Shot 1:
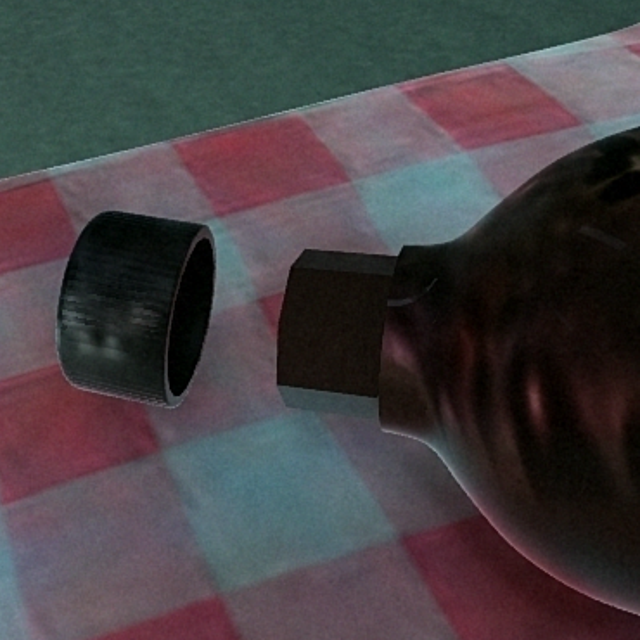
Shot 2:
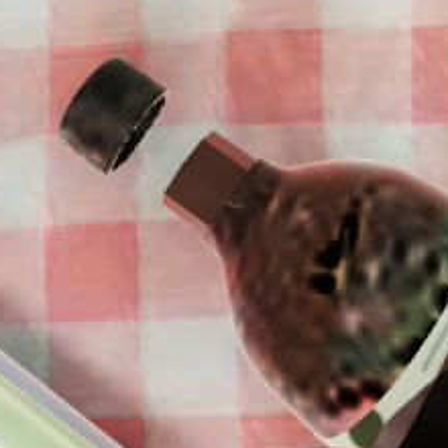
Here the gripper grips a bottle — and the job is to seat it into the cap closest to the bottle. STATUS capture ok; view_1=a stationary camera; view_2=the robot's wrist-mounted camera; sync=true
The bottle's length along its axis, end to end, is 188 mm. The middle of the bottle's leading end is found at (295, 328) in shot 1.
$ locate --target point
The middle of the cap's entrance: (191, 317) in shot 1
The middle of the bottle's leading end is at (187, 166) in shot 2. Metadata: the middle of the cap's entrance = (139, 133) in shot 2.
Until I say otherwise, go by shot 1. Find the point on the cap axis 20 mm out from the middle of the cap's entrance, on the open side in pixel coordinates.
(322, 341)
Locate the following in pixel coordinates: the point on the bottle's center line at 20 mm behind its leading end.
(437, 342)
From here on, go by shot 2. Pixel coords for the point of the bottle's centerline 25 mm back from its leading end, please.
(266, 223)
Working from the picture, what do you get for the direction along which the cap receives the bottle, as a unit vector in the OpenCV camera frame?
[-0.82, -0.56, 0.09]
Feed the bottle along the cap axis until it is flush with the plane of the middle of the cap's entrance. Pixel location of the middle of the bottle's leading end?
(139, 132)
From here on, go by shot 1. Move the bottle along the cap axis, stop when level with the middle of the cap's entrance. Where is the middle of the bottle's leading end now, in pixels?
(191, 309)
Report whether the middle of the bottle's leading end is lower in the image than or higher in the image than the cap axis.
higher
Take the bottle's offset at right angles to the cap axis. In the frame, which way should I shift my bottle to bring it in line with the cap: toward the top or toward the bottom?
bottom
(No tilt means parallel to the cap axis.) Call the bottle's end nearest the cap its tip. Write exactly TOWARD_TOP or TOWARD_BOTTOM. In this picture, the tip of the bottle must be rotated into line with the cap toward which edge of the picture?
TOWARD_TOP
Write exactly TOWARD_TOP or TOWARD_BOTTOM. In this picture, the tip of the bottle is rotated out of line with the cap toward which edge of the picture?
TOWARD_BOTTOM
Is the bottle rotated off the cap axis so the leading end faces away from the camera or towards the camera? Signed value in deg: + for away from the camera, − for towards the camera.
5.0
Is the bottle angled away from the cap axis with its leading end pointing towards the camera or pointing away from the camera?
away
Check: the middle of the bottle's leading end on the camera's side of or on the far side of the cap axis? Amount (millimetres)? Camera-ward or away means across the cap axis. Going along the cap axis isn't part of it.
camera's side, 0.9 mm
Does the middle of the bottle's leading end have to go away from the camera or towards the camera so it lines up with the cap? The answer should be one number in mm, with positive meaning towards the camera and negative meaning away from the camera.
-0.9
